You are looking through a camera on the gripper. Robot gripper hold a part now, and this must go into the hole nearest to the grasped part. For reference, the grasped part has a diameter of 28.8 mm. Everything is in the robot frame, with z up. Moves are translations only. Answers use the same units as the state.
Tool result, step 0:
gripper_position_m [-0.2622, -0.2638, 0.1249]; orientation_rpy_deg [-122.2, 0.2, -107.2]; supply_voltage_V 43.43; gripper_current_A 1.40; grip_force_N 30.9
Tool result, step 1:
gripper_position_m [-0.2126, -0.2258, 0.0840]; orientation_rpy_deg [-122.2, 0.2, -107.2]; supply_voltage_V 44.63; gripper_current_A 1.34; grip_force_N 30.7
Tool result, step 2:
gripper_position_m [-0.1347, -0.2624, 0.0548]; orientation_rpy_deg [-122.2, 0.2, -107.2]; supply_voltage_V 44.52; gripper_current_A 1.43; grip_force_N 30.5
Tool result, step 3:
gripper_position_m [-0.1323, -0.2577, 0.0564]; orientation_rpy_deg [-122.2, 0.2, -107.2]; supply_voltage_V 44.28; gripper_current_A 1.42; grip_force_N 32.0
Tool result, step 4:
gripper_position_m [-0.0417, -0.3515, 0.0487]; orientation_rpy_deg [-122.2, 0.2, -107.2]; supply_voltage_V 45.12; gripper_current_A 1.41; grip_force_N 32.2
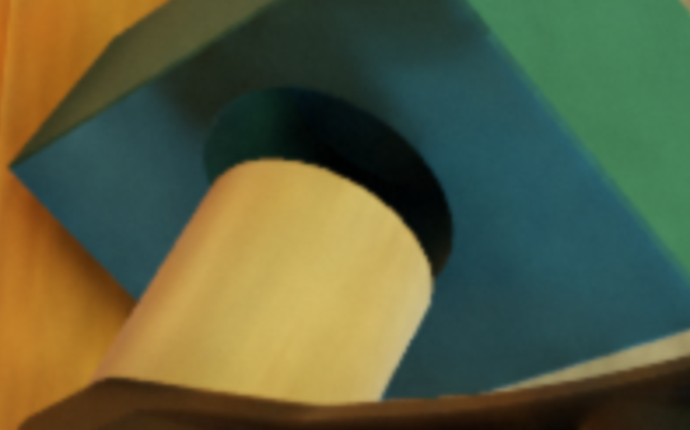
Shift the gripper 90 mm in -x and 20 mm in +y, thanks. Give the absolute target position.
[-0.1317, -0.3315, 0.0487]
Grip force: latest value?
32.2 N
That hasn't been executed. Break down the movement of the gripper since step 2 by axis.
[0.0930, -0.0891, -0.0061]
